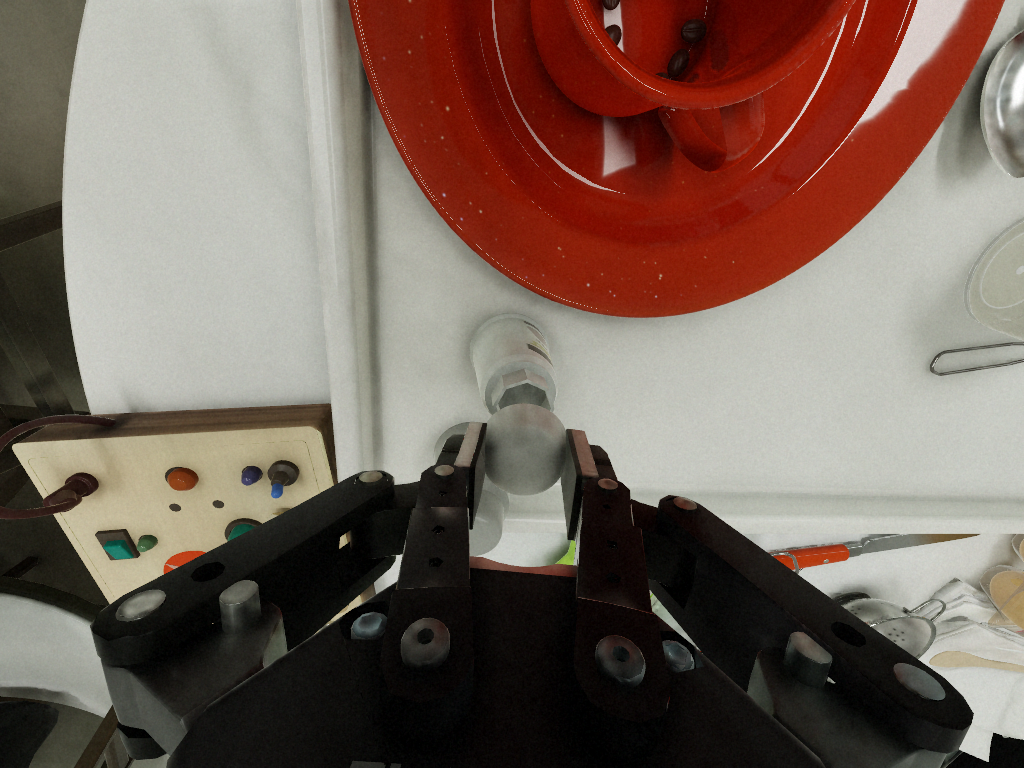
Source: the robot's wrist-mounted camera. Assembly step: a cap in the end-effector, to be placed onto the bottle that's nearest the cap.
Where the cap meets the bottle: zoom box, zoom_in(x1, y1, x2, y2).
zoom_in(410, 360, 560, 510)
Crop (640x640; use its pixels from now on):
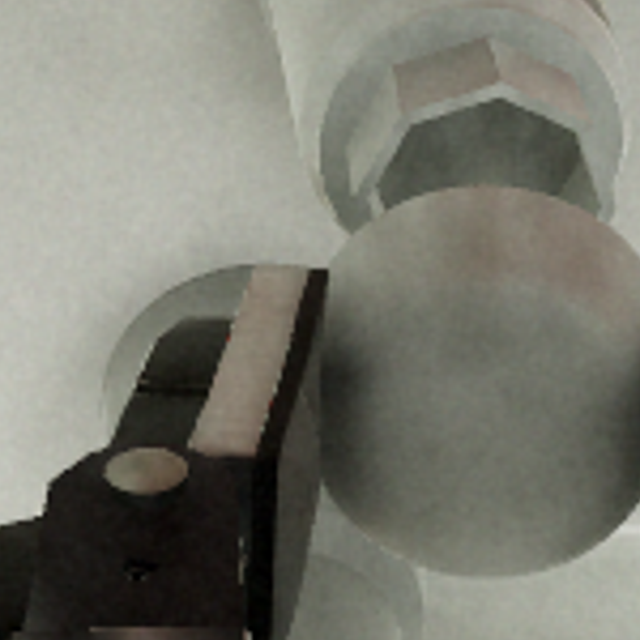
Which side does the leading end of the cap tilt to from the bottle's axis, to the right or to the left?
right
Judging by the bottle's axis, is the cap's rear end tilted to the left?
yes
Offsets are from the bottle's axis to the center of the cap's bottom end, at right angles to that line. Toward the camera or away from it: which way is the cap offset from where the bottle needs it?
Away
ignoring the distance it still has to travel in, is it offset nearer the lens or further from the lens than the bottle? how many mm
further from the lens, 1.0 mm
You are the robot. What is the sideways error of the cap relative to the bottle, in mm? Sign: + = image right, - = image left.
-2.9 mm
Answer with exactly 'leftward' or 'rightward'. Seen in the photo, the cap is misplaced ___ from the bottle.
leftward
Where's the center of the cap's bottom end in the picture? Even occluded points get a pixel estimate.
(487, 349)
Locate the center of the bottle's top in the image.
(485, 203)
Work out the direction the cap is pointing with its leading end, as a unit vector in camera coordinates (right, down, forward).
[0.05, -0.41, 0.91]
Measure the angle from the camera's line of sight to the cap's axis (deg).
32
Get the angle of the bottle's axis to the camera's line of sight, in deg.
30
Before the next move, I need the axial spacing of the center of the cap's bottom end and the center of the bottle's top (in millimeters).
23.3
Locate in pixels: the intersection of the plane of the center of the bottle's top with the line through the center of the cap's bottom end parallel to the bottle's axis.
(458, 218)
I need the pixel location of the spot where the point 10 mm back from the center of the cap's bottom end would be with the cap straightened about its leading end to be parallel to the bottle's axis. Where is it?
(502, 416)
